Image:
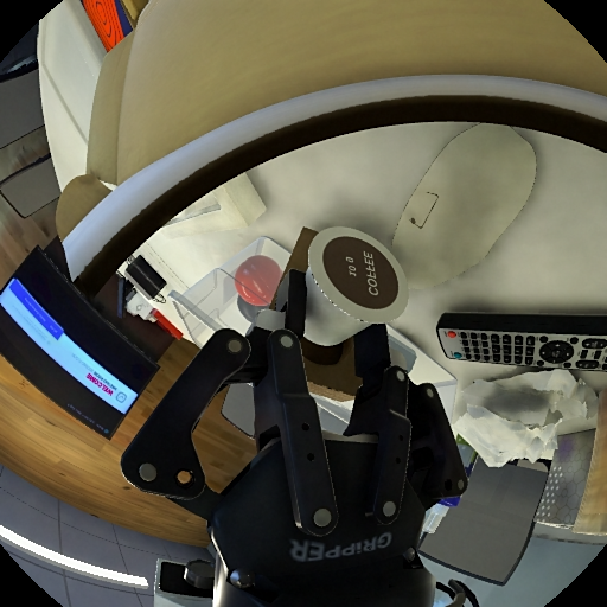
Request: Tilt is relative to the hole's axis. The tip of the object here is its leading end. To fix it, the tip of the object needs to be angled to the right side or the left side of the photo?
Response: It needs to be angled to the right side.

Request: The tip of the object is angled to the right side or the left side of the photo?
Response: It is angled to the left side.

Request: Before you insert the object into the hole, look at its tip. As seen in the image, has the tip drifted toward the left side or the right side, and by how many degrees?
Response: The left side, 9.7 degrees

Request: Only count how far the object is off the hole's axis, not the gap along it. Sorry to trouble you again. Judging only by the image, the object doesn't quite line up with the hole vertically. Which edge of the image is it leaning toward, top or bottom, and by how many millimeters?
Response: Top, 3 mm

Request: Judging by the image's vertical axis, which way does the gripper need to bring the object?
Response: Down

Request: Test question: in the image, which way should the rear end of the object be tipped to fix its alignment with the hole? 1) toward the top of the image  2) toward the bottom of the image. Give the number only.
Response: 2

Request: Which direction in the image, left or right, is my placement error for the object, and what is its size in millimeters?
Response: Left, 8 mm

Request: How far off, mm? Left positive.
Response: 8 mm
